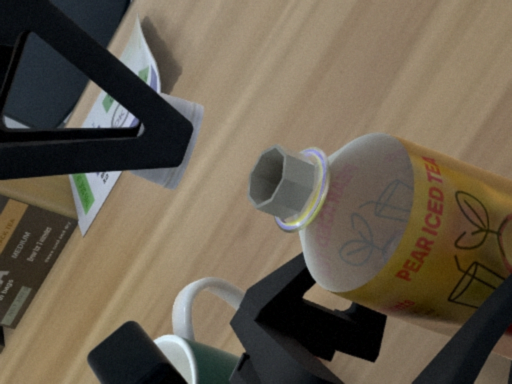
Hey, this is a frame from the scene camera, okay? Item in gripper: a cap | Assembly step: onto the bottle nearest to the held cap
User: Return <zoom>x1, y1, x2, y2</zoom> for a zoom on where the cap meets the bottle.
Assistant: <zoom>90, 20, 350, 280</zoom>
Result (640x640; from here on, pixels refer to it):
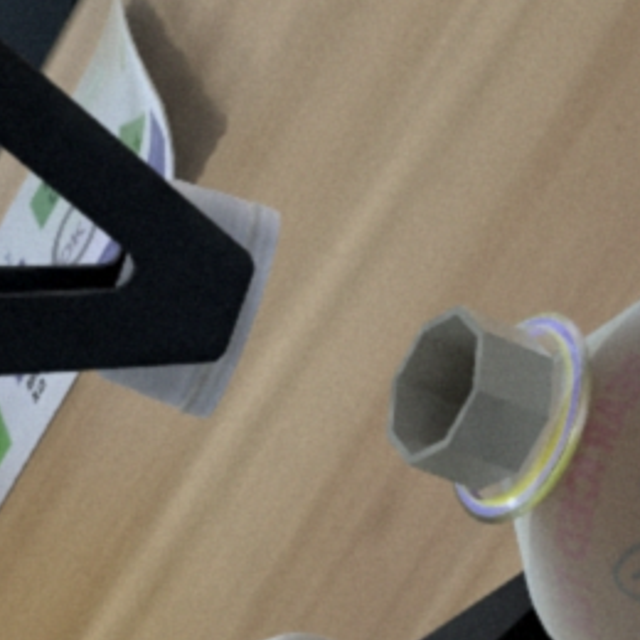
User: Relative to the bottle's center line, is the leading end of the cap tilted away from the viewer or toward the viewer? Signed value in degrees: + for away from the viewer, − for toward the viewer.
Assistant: -18
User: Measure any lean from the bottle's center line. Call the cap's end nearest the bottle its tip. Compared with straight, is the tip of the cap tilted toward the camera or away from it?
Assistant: The tip is tilted 18° toward the camera.
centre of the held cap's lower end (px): (240, 315)
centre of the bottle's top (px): (434, 384)
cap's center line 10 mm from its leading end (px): (170, 290)
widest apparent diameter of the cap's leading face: 221 px
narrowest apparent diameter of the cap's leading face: 28 px
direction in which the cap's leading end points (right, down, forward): [0.92, 0.32, 0.20]
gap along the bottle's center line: 32.2 mm
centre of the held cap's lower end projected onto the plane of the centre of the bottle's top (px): (433, 389)
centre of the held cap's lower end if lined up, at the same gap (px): (241, 309)
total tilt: 18°
